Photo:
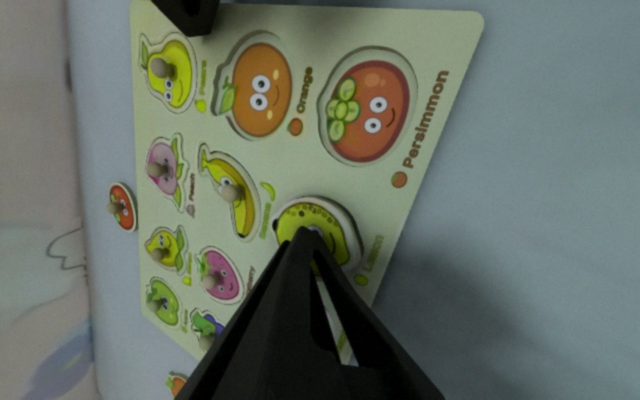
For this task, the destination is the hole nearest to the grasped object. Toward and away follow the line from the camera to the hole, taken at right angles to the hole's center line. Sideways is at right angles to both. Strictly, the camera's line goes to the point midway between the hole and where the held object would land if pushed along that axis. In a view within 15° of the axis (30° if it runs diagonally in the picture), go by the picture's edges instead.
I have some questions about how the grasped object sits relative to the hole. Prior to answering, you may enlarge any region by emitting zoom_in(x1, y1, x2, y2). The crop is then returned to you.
zoom_in(220, 120, 390, 290)
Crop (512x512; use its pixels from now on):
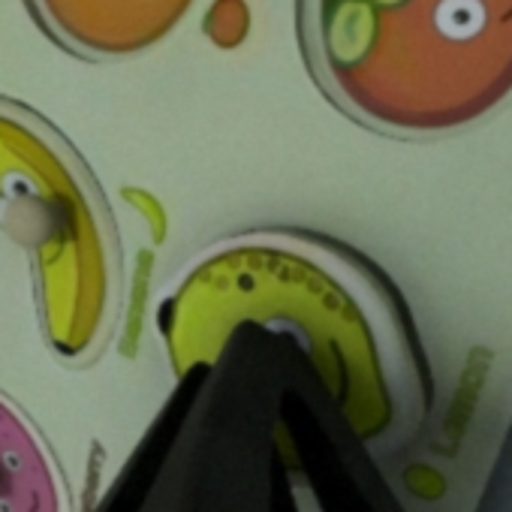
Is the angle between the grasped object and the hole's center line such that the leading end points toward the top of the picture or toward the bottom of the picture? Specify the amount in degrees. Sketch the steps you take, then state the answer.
Leading end at (281, 356)
10 mm back along its center line: (256, 373)
If it were straight, that would be at (258, 376)
The difference has a component of 3.4 px toward the top of the picture
At about 5.59 px/mm, that's 3.4 / 5.59 = 0.6 mm
Its tail end leans asin(0.6 / 10) = 3° that way, so its leading end points toward the bottom of the picture
Answer: 3° down
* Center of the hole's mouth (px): (291, 348)
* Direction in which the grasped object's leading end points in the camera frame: [0.42, -0.14, 0.90]
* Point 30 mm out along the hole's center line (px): (215, 415)
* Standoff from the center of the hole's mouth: 4.4 mm
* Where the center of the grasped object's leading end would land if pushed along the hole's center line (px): (290, 348)
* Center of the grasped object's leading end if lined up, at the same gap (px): (282, 356)
